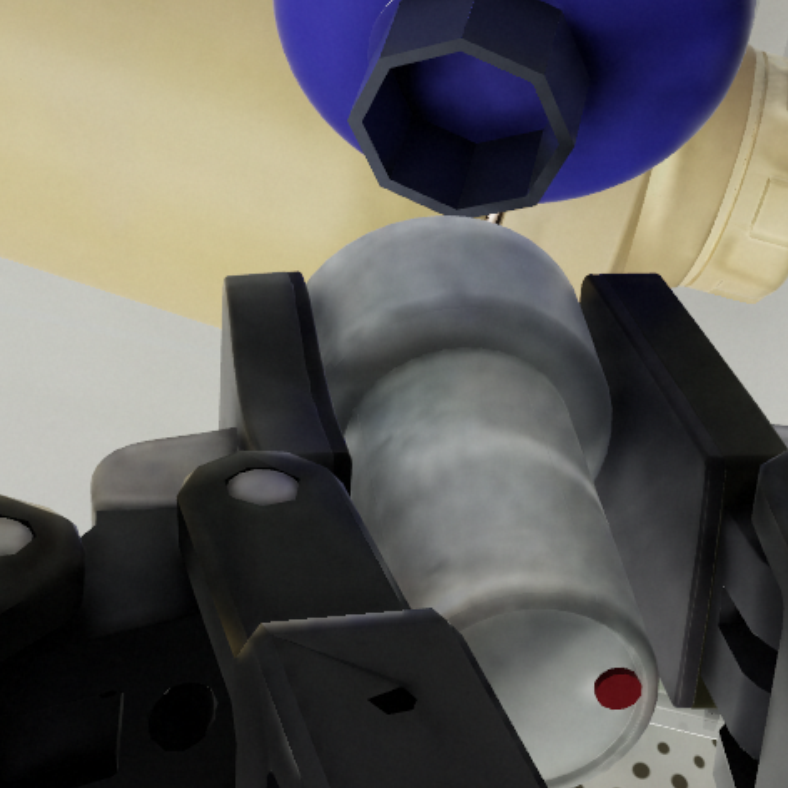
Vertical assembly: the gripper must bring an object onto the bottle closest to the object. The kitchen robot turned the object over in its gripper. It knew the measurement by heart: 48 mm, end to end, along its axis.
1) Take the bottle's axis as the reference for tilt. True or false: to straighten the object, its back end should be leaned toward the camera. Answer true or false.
false
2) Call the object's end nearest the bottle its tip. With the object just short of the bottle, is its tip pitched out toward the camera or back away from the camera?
Back away from the camera
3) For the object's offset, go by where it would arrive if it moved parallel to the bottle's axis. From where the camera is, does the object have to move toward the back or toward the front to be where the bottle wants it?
front
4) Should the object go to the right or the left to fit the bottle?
It should go to the left.
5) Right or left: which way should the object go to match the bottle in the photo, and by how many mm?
Left, 3.2 mm
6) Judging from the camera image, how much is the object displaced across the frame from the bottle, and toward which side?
3.2 mm toward the right
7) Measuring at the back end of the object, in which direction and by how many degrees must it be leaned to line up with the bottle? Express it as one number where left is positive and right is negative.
+17°
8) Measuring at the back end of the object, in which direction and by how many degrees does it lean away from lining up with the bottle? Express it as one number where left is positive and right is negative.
-17°
